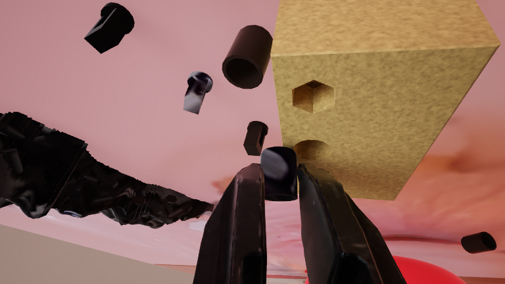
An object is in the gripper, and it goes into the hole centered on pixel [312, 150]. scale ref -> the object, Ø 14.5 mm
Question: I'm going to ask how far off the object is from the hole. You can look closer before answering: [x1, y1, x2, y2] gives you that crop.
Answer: [220, 50, 390, 220]
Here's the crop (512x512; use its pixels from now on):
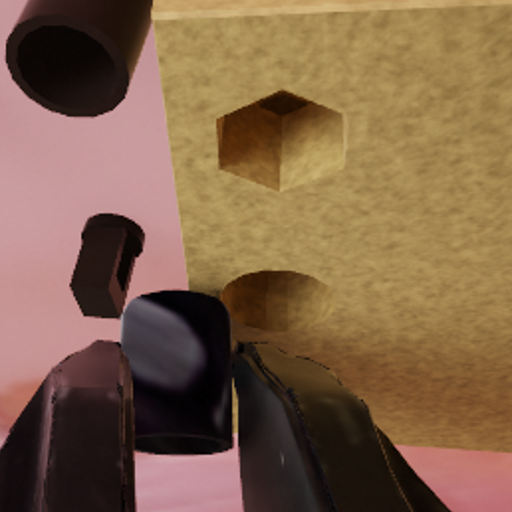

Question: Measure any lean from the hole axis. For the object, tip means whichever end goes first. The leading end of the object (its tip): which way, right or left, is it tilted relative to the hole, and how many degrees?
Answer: Left, 5°

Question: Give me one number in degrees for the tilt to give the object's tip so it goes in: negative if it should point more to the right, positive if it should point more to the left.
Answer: -5°

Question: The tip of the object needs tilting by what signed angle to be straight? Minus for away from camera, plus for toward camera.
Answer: -12°

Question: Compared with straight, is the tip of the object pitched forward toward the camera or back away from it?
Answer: The tip is pitched forward toward the camera.
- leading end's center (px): (175,298)
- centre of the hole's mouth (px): (277,302)
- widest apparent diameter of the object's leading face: 99 px
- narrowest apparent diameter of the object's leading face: 35 px
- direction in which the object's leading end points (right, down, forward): [0.04, -0.92, 0.38]
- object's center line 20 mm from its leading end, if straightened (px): (160,434)
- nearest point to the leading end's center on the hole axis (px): (276,310)
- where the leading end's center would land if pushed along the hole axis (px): (176,290)
